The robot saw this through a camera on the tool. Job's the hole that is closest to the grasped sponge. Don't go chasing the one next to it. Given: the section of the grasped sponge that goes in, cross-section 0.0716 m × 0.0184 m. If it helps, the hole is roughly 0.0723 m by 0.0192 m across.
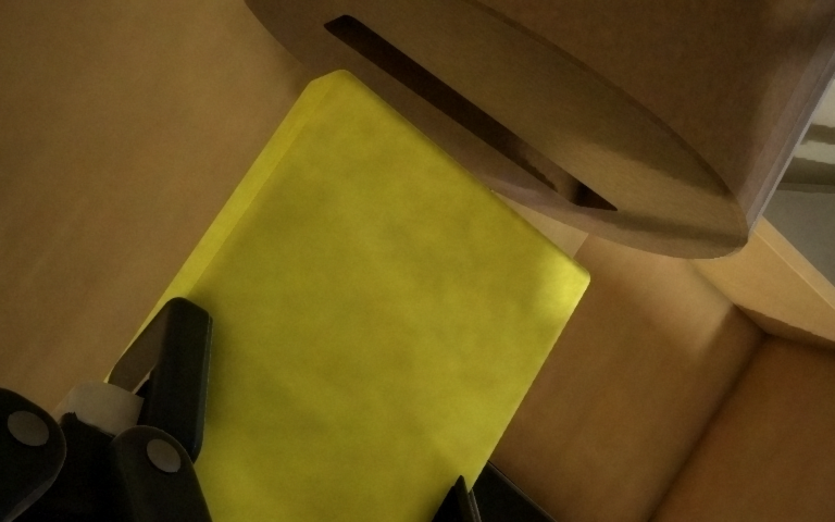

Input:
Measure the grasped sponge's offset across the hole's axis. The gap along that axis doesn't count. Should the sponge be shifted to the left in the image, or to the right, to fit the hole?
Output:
It should be shifted to the left.

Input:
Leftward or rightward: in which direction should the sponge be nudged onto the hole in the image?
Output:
Leftward

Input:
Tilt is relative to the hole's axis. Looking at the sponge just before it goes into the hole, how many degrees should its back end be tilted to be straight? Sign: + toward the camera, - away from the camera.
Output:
-7°

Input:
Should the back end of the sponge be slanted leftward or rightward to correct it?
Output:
It should be slanted rightward.

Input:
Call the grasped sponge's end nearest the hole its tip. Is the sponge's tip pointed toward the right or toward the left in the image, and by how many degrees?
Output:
Toward the right, 2°

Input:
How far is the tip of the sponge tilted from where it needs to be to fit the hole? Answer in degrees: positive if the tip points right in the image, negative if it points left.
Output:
+2°
